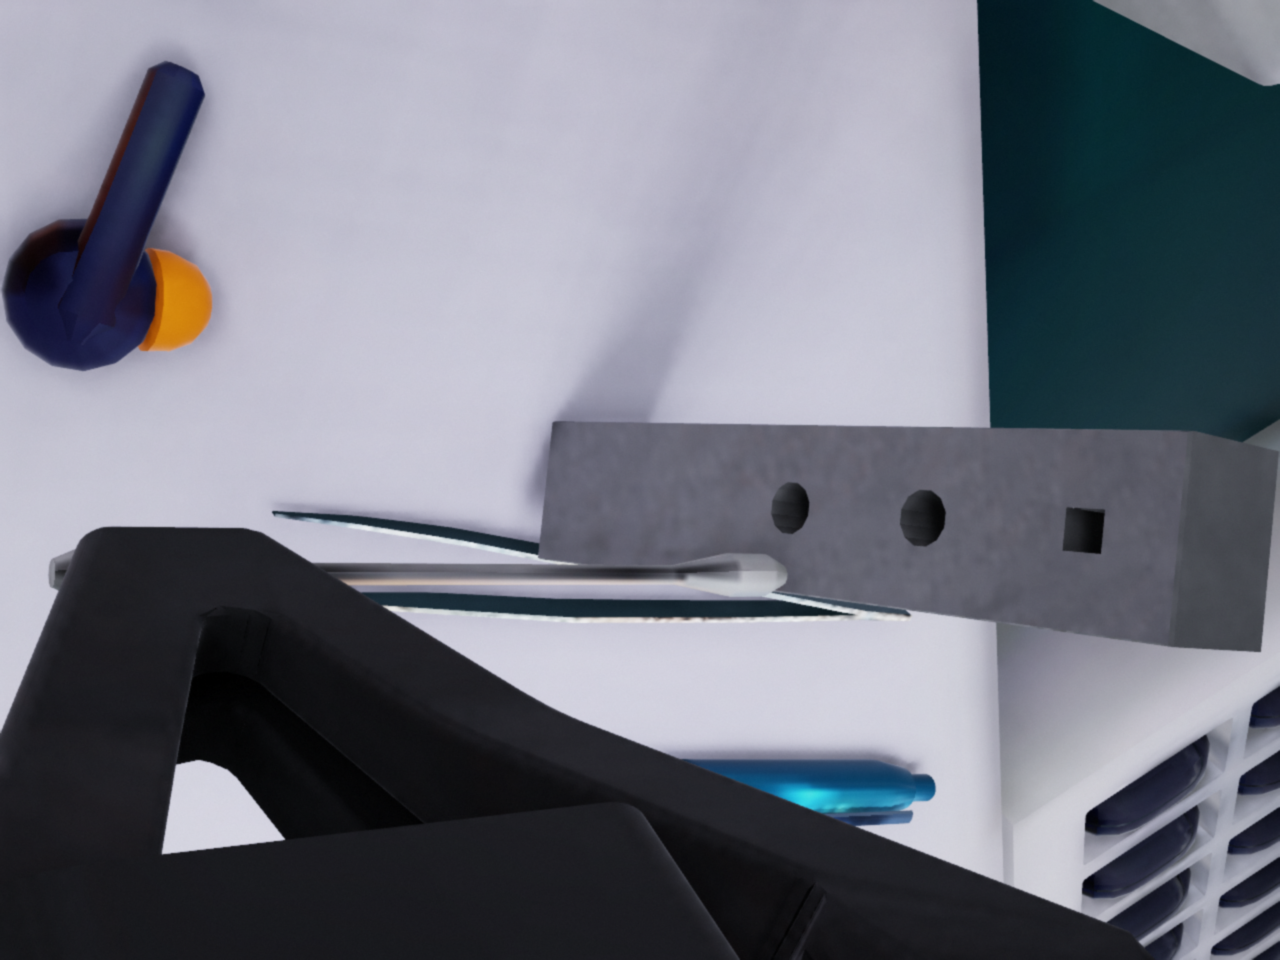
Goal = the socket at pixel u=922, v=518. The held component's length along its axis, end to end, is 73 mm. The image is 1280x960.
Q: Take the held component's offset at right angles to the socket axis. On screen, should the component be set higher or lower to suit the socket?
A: higher
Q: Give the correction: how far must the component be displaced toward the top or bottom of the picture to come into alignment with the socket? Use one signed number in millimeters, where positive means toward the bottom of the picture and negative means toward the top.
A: -7.8 mm
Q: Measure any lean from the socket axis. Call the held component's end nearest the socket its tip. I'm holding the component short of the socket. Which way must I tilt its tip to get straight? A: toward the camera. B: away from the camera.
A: B
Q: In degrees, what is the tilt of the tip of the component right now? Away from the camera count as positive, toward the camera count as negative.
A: -5.3°
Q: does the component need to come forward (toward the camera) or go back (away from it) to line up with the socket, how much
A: forward, 5.7 mm
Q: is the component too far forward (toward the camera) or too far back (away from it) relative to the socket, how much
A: too far back, 5.7 mm
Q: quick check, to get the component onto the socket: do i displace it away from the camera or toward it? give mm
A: toward the camera, 5.7 mm
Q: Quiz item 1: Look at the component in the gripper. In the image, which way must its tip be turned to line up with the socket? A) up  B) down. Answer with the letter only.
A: B
